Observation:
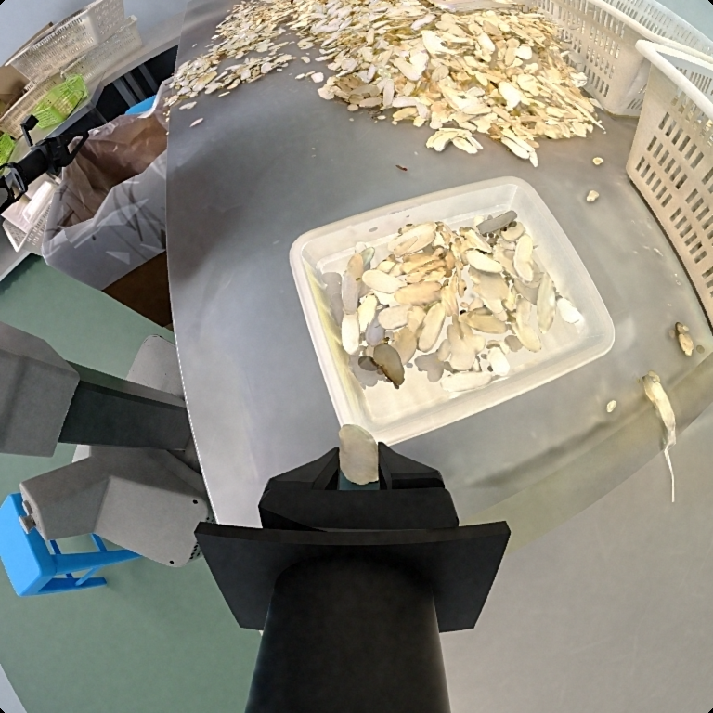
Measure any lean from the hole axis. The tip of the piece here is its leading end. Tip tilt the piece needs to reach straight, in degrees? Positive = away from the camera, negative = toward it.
-11.5°
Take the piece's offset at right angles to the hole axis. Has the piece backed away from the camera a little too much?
No
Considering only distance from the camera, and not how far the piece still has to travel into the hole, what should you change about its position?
Move it farther from the camera
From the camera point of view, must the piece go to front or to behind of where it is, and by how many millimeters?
To behind, 2.4 mm
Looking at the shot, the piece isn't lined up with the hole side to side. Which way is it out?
Left
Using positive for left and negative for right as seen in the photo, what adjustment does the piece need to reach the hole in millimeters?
-5.4 mm
